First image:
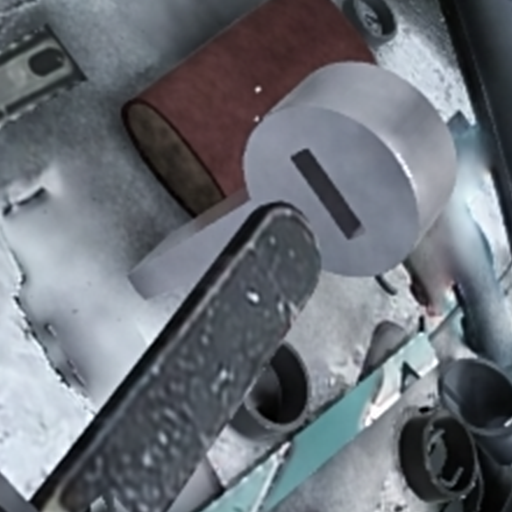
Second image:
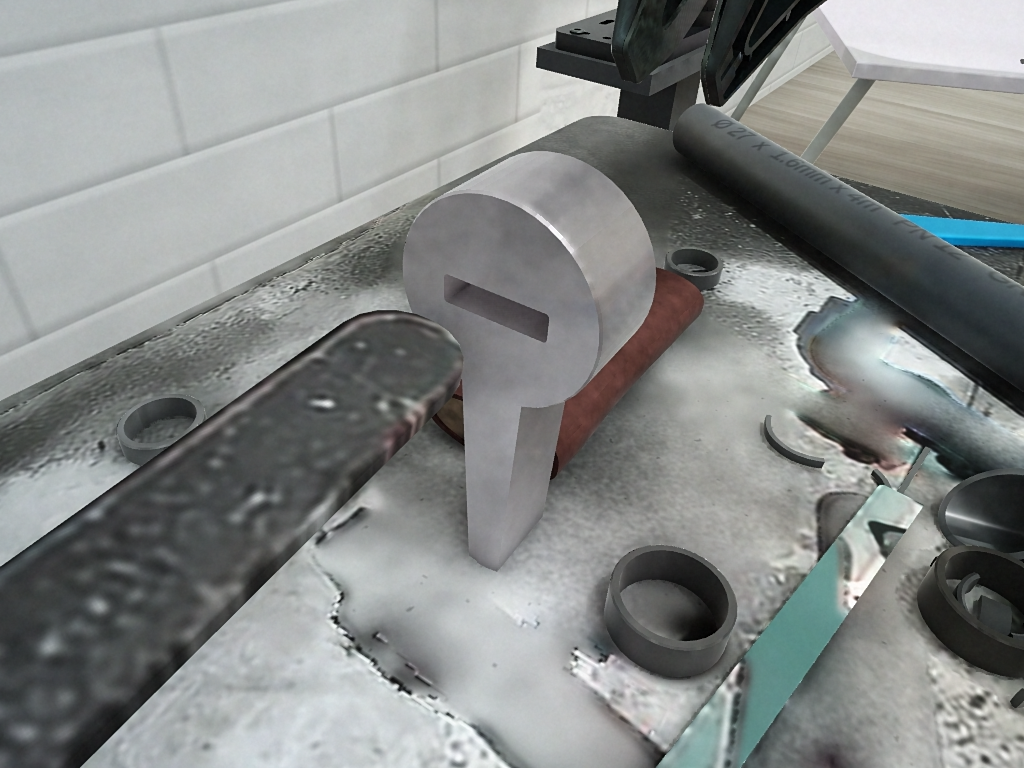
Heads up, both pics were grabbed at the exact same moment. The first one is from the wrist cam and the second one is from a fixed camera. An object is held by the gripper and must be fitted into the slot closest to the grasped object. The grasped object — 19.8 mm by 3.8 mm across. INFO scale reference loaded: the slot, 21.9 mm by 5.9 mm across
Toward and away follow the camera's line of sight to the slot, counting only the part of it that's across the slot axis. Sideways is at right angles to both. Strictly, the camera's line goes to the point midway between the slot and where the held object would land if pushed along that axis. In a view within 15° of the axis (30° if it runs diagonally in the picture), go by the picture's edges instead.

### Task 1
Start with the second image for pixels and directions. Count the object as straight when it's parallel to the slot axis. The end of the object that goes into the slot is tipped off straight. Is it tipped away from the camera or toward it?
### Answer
away

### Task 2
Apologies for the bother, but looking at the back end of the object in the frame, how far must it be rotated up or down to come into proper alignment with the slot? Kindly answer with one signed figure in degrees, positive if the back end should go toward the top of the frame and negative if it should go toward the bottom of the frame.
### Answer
+2°

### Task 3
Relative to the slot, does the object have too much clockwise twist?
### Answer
Yes.

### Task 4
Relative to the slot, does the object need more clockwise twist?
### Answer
No.

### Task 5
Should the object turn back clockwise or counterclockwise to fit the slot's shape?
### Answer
counterclockwise

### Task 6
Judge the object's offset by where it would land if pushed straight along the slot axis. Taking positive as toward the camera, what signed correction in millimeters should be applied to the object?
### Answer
-2.4 mm

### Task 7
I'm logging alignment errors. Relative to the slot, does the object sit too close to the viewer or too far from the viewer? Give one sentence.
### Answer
It sits too close to the viewer.

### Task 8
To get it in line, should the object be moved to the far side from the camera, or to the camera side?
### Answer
To the far side from the camera, 2.4 mm.

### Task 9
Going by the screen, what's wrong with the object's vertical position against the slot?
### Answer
It's high

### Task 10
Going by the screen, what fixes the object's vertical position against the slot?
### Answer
Bring it lower
